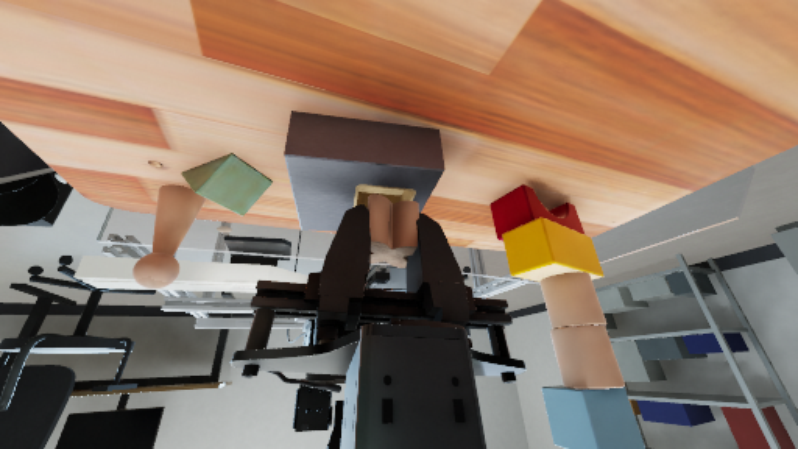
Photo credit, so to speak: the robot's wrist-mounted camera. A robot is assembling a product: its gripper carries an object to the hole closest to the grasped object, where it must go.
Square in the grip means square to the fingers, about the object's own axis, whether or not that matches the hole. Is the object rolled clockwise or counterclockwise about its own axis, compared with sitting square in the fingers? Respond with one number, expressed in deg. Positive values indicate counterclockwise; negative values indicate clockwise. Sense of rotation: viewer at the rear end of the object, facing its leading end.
-3
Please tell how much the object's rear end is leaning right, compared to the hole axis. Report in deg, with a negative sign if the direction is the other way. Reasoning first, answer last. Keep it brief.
Leading end at (389, 211)
20 mm back along its center line: (388, 246)
If it were straight, that would be at (390, 248)
The difference has a component of 1.7 px left
At about 2.1 px/mm, that's 1.7 / 2.1 = 0.8 mm
Its rear end leans asin(0.8 / 20) = 2° that way, so its leading end points right
Final answer: -2
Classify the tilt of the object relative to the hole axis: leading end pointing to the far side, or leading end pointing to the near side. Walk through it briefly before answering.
If it were straight, the object would be seen about 61° from end-on
It's seen about 57° from end-on
Its rear end leans 61 - 57 = 4° to the near side, so its leading end points to the far side
Final answer: far side
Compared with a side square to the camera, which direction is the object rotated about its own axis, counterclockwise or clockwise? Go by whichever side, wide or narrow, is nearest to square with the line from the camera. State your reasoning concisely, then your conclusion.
Across its leading end, its midline runs from (364, 207) to (412, 215)
Square to the camera, that would run from (364, 211) to (413, 212)
So it's rolled about 14° clockwise
Final answer: clockwise
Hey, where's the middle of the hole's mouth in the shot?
(383, 203)
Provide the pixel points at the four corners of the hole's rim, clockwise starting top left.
(359, 185), (415, 190), (403, 216), (355, 214)
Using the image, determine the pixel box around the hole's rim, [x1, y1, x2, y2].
[355, 185, 415, 216]
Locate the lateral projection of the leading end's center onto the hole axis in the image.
(383, 216)
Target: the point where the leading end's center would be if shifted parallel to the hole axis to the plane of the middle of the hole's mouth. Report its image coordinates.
(388, 197)
